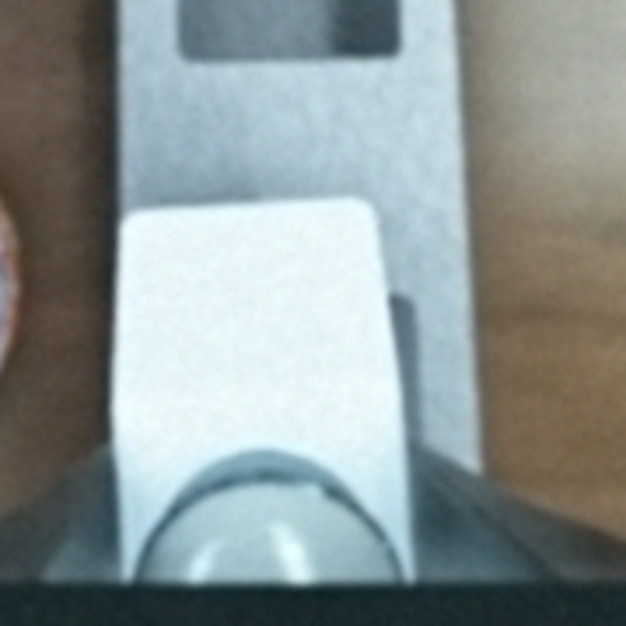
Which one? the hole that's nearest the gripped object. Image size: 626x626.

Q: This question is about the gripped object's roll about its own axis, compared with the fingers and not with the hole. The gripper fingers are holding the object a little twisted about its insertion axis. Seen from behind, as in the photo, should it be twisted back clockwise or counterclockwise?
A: Clockwise
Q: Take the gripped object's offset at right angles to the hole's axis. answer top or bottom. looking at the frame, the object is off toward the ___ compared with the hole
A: top
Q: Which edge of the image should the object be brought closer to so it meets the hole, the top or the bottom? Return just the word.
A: bottom
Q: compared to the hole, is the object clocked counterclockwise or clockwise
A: counterclockwise
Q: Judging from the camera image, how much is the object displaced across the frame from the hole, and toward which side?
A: 7.8 mm toward the left
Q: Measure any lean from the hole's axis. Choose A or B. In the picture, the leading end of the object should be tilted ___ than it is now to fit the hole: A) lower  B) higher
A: A
